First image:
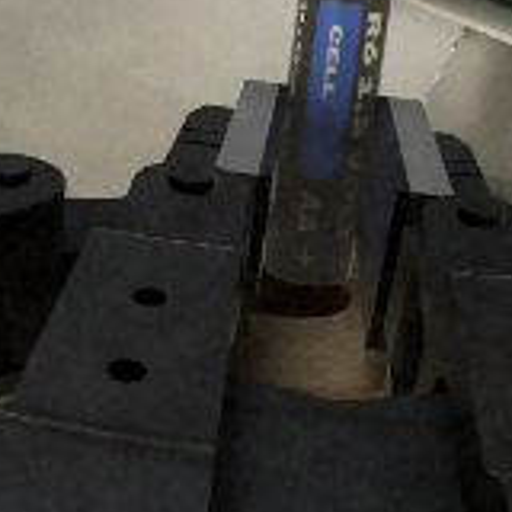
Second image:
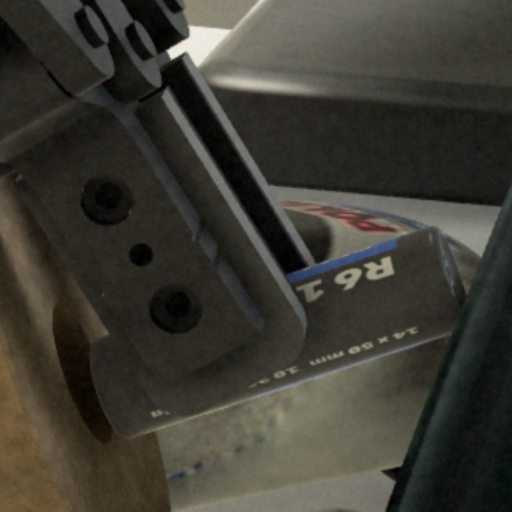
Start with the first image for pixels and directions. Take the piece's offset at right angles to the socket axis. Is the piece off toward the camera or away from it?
away
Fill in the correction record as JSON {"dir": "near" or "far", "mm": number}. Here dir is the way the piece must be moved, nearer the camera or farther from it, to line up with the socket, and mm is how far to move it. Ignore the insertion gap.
{"dir": "near", "mm": 2.8}
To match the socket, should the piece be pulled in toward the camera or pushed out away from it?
Pulled in
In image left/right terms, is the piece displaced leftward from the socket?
No
